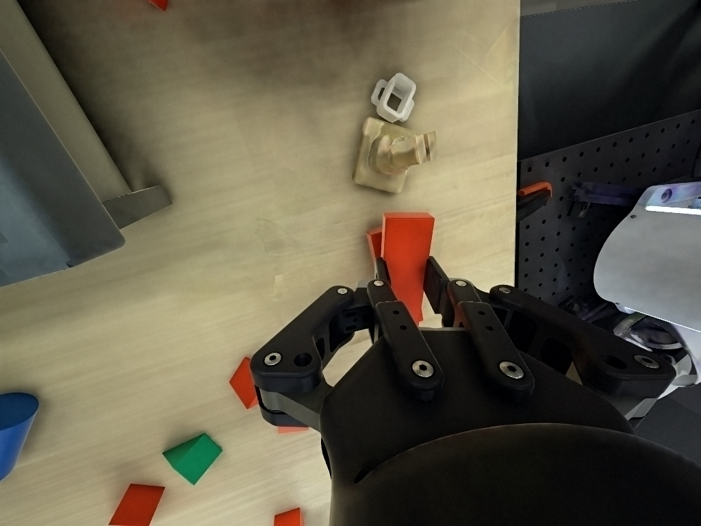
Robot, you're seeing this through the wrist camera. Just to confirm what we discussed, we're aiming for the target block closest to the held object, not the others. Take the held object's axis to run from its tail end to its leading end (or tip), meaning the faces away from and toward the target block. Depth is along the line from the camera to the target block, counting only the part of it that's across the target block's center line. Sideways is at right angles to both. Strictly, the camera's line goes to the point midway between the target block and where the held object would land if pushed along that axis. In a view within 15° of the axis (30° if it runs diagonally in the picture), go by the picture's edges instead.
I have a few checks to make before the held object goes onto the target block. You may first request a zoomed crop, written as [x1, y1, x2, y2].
[250, 120, 510, 380]
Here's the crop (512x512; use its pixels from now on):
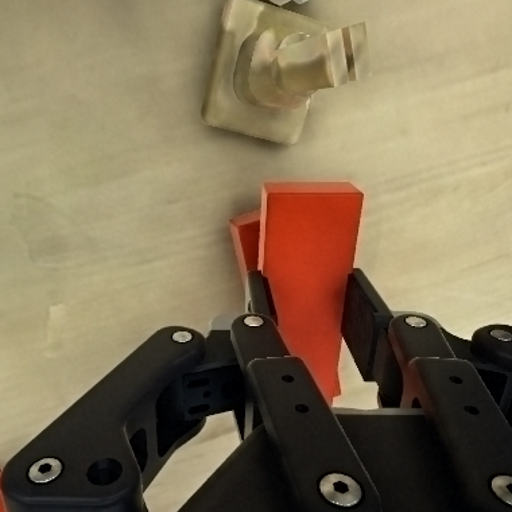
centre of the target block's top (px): (295, 319)
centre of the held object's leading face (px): (295, 299)
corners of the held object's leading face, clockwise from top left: (262, 181), (351, 180), (322, 394), (250, 394)
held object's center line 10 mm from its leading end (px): (300, 313)
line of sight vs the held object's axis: 30°
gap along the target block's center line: 12.2 mm
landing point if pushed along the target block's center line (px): (283, 288)

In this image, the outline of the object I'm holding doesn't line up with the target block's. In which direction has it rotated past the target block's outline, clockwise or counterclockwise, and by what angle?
Clockwise, 13°.

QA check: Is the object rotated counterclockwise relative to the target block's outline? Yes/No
No

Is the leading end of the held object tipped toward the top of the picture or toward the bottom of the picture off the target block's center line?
up

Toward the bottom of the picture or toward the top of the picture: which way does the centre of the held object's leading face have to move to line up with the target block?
down

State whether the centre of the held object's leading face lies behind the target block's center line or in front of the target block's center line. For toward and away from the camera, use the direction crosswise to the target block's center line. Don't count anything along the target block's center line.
in front

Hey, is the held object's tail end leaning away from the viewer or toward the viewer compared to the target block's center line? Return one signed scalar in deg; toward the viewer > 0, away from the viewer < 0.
4

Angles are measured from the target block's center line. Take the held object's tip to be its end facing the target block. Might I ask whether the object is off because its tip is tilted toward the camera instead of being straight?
No
